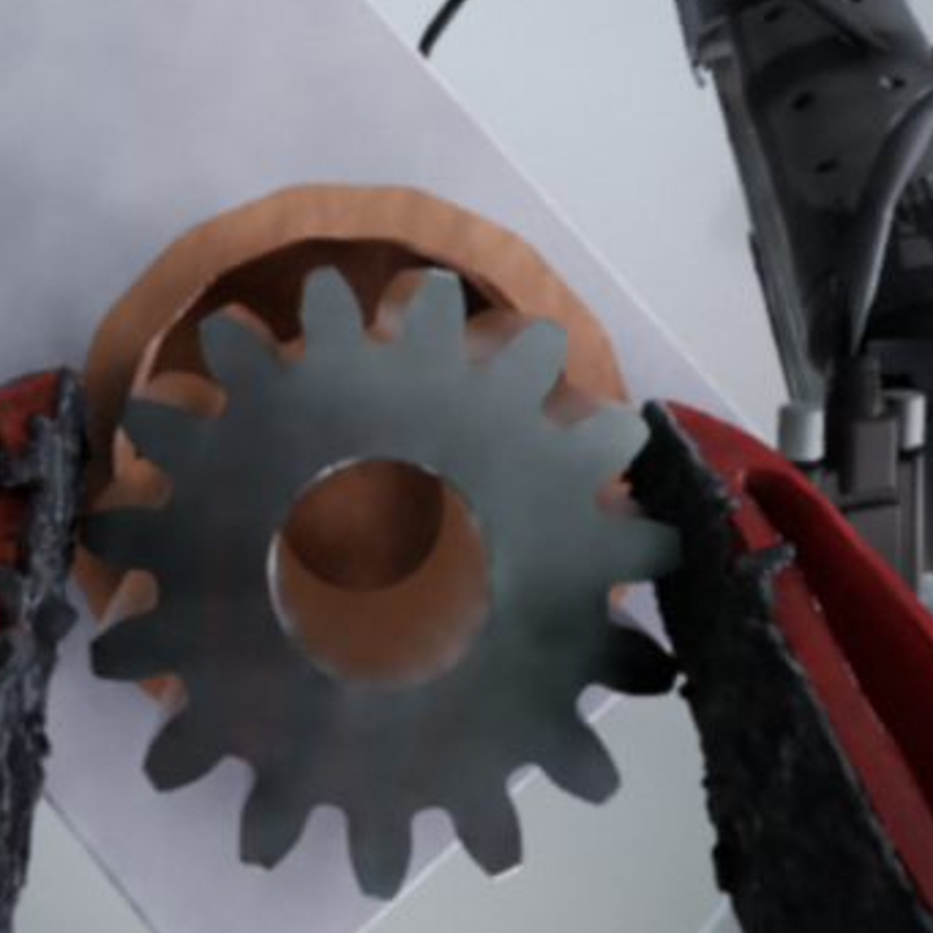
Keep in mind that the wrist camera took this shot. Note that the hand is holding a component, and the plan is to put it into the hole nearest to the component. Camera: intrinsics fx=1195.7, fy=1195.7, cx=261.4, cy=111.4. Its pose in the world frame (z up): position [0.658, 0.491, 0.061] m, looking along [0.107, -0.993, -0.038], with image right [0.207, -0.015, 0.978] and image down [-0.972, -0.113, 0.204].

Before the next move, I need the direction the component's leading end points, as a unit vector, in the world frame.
[-0.02, -1.00, 0.01]

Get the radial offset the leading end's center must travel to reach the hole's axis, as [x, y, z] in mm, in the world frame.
[2.1, 0.0, -1.2]

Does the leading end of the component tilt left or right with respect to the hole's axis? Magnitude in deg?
0°

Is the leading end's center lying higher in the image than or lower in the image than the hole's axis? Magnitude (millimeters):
lower, 2 mm

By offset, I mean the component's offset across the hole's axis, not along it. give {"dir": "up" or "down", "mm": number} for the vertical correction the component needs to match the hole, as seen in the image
{"dir": "up", "mm": 2}

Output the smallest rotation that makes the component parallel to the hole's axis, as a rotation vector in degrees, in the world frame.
[1, 0, 1]

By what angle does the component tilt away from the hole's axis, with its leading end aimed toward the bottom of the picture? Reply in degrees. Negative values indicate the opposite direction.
1

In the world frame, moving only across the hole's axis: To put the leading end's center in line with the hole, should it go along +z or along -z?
-z
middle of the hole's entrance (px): [350, 473]
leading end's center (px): [360, 503]
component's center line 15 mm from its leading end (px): [371, 539]
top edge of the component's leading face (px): [357, 266]
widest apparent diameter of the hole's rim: 488 px
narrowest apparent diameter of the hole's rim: 473 px
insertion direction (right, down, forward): [0.02, 0.11, 0.99]
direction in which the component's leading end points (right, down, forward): [0.02, 0.14, 0.99]
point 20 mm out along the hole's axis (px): [366, 523]
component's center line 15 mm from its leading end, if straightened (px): [373, 544]
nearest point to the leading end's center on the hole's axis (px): [351, 477]
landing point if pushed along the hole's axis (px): [358, 499]
